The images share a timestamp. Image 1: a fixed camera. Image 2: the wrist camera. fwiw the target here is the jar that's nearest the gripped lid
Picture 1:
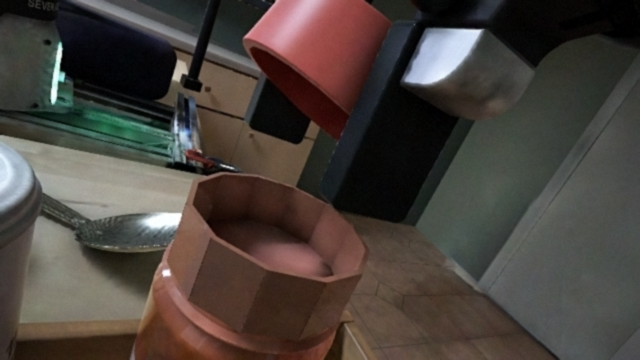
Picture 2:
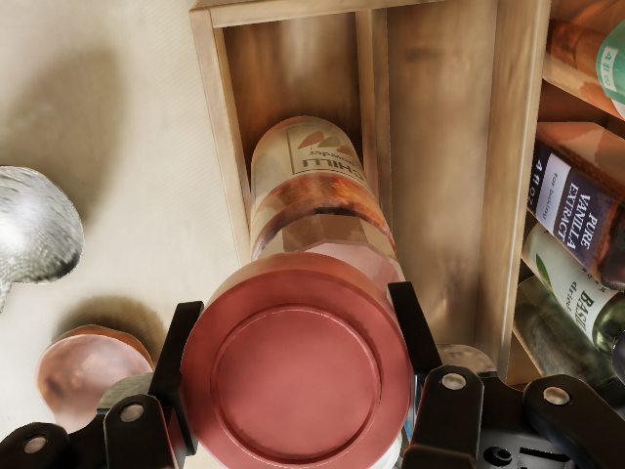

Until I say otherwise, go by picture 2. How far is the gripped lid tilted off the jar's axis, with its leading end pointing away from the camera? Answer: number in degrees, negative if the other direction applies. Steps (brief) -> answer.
Leading end at (298, 355)
20 mm back along its center line: (295, 386)
If it were straight, that would be at (305, 413)
The difference has a component of 23.2 px towards the camera
At about 3.06 px/mm, that's 23.2 / 3.06 = 7.6 mm
Its back end leans asin(7.6 / 20) = 22° that way, so its leading end points away from the camera
Final answer: +22
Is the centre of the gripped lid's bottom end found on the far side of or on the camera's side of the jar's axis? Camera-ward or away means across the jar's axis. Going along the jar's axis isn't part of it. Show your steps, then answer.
Picture 2: leading end at (298, 355), jar at (333, 306)
Picture 1: leading end at (322, 115), jar at (284, 216)
Let g be the gap along the axis, d the offset away from picture 2's camera, and s the offset to the right in picture 2
s ≈ -12.1 mm
In picture 2 it looks 10.8 mm out along the axis: 0.62 g + 0.79 d + 0.04 s = 10.8
In picture 1 it looks 29.9 mm out along the axis: 0.91 g - 0.23 d - 0.35 s = 29.9
Solving: g = 26.5 mm, d = -6.6 mm
Final answer: Camera's side
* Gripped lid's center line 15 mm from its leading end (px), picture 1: (357, 74)
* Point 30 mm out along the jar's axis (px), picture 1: (330, 110)
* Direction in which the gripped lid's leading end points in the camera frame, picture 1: [-0.64, 0.77, 0.01]
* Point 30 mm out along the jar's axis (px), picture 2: (347, 373)
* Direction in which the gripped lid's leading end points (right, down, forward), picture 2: [0.01, -0.14, 0.99]
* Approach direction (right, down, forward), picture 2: [-0.10, -0.49, 0.86]
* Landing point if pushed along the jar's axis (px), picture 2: (292, 296)
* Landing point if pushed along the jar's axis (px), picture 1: (287, 197)
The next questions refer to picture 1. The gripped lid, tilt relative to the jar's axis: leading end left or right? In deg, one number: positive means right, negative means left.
-17
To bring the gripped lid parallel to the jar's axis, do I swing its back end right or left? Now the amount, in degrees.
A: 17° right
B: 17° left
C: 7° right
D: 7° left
B
